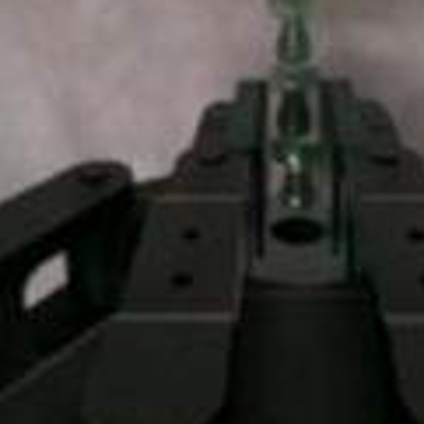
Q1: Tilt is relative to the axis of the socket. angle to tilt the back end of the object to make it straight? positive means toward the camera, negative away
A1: +7°
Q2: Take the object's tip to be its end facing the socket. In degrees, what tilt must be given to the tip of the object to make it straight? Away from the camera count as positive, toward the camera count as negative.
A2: +7°
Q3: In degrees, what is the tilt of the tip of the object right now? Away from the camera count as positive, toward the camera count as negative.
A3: -7°
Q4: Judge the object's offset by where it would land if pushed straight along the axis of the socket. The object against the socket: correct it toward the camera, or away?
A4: away
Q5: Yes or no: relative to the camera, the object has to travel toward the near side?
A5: No
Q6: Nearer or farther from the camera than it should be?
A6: nearer
